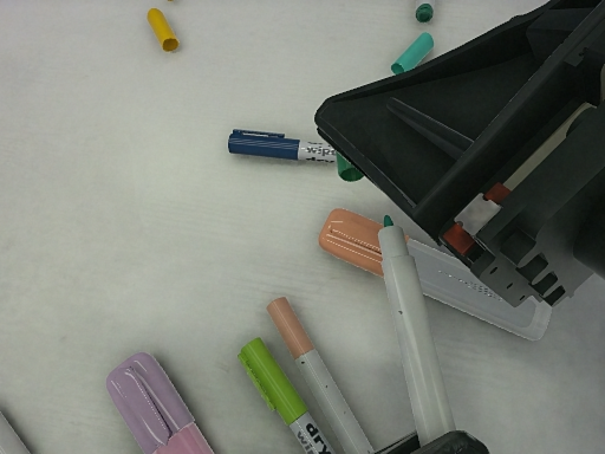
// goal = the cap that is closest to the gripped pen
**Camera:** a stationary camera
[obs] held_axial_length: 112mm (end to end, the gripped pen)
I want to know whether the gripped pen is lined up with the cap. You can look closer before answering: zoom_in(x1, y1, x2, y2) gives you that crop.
zoom_in(280, 110, 490, 320)
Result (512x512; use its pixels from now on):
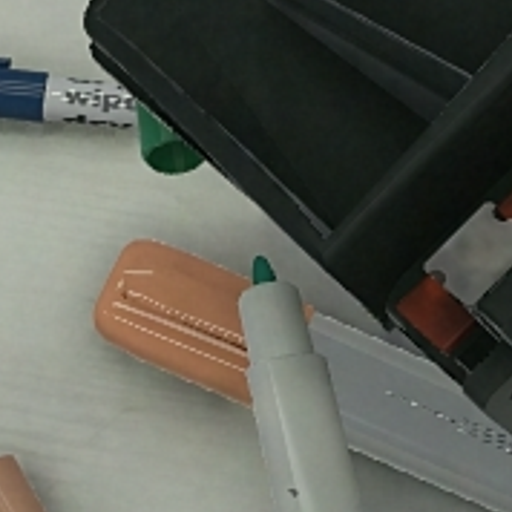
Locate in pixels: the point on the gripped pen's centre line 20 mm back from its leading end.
(286,377)
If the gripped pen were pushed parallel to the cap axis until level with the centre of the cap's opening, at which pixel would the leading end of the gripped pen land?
(242,148)
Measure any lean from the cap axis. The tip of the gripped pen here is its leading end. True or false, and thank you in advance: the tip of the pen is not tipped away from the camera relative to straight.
True
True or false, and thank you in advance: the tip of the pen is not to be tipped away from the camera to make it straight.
False
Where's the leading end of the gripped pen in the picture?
(258,255)
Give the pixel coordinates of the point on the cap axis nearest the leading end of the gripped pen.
(190,263)
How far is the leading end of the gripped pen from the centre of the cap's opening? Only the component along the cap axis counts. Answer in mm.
19.4 mm
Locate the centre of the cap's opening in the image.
(177,156)
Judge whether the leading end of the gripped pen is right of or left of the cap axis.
Right
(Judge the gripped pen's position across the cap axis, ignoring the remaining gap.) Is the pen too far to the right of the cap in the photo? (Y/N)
Y
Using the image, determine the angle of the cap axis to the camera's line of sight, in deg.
60
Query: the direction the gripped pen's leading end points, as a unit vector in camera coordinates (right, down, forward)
[-0.14, -0.92, 0.37]
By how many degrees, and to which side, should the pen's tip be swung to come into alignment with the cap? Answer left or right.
4 degrees, right
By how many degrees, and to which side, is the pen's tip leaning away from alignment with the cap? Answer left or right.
4 degrees, left
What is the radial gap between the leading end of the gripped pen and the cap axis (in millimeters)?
10.6
